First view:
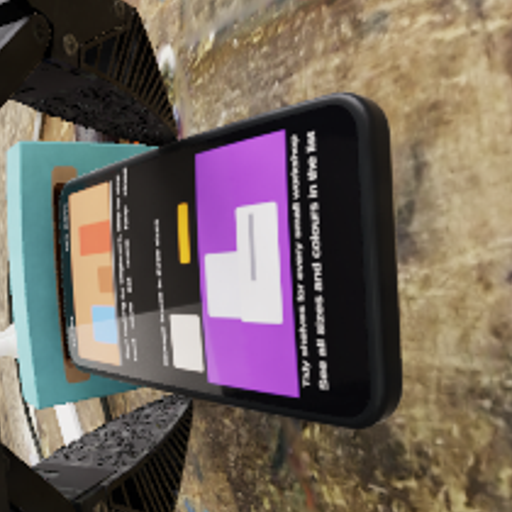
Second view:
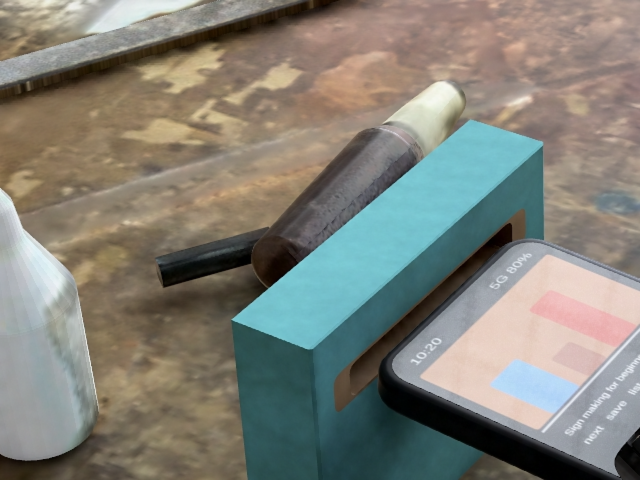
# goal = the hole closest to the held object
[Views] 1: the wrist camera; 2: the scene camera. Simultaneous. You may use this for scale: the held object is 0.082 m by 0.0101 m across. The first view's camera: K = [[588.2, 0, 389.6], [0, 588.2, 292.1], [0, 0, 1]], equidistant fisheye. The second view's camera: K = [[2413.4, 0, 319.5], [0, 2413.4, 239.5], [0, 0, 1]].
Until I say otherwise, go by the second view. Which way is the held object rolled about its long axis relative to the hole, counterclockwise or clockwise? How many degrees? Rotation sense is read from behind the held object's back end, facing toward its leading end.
1 degree clockwise
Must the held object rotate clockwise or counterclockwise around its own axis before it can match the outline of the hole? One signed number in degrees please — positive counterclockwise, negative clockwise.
1
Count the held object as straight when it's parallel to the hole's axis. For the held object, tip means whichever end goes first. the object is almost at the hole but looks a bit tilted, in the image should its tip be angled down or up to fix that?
its tip should be angled down.
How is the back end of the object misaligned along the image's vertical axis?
Tilted down
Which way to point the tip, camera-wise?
Away from the camera.
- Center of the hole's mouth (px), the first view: (68,275)
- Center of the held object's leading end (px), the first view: (70,276)
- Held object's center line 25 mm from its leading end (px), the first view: (94,274)
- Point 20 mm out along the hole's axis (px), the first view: (83,275)
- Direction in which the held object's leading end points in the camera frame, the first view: [-0.82, 0.00, 0.57]
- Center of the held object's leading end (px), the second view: (443,310)
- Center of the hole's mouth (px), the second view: (434,305)
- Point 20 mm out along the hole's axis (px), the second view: (494,327)
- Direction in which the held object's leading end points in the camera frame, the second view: [-0.82, -0.35, 0.45]
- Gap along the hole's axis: 3.4 mm
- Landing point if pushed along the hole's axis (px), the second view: (433,306)
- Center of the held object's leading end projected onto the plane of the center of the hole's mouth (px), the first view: (68,276)
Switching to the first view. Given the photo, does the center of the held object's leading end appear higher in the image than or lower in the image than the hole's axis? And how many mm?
0.6 mm lower
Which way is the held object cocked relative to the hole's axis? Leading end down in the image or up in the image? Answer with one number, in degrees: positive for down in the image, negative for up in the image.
1
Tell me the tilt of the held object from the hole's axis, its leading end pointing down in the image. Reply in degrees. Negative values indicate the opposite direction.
1
